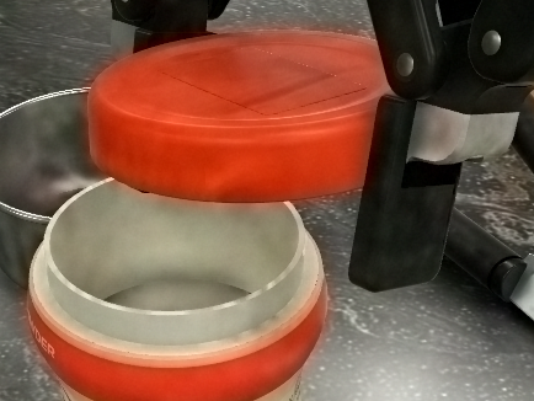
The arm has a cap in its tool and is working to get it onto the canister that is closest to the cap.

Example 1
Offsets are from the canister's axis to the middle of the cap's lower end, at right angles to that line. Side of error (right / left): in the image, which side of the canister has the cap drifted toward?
Right
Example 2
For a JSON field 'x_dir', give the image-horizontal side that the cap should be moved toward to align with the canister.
left
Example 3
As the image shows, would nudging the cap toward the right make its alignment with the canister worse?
Yes
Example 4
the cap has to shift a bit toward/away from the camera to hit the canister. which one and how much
away, 9 mm
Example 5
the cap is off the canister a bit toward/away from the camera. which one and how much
toward, 9 mm
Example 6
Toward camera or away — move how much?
9 mm away from the camera.
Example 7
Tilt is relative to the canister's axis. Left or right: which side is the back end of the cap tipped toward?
Left
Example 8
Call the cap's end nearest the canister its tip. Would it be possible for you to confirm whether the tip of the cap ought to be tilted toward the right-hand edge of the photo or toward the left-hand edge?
It ought to be tilted toward the left-hand edge.
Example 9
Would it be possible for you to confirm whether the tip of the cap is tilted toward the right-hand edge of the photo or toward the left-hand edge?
It is tilted toward the right-hand edge.
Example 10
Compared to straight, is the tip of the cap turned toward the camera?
Yes
